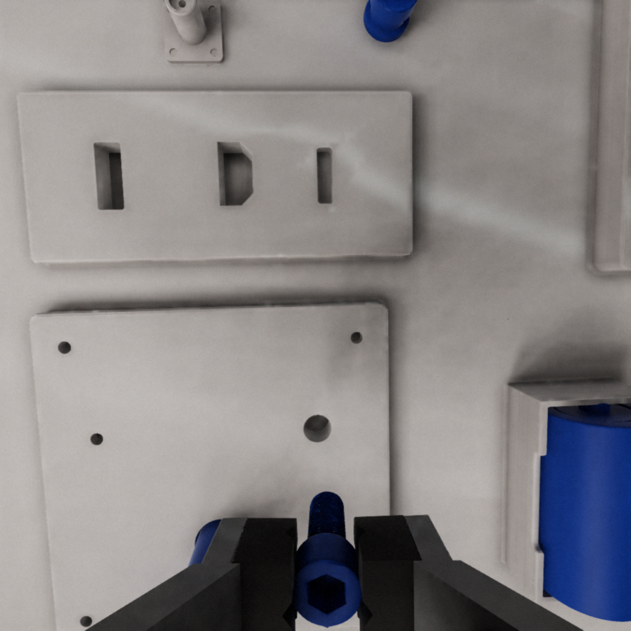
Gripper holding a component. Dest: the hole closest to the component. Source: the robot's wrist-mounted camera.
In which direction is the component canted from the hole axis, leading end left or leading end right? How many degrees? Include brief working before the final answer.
Leading end at (326, 506)
20 mm back along its center line: (326, 562)
If it were straight, that would be at (335, 562)
The difference has a component of 8.8 px left
At about 5.17 px/mm, that's 8.8 / 5.17 = 1.7 mm
Its rear end leans asin(1.7 / 20) = 5° that way, so its leading end points right
Answer: Right, 5°
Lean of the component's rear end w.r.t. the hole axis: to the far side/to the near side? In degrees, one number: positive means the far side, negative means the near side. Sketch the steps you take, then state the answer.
If it were straight, the component would be seen about 30° from end-on
It's seen about 29° from end-on
Its rear end leans 30 - 29 = 1° to the near side, so its leading end points to the far side
Answer: -1
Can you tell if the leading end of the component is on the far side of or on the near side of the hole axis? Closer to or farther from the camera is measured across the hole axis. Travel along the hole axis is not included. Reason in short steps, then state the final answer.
Leading end at (326, 506), hole at (317, 428)
Gap along the axis ≈ 34.9 mm
Pushed straight in, it lands at (317, 447)
Its miss has a component of 18.8 px to the far side
Scale that way ≈ 2.99 px/mm
Offset = 18.8 / 2.99 = 6.3 mm
Answer: Far side
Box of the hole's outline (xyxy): [303, 415, 331, 442]
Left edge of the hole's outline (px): (303, 431)
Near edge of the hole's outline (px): (315, 415)
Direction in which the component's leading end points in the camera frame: [0.03, -0.09, 1.00]
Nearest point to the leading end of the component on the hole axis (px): (326, 480)
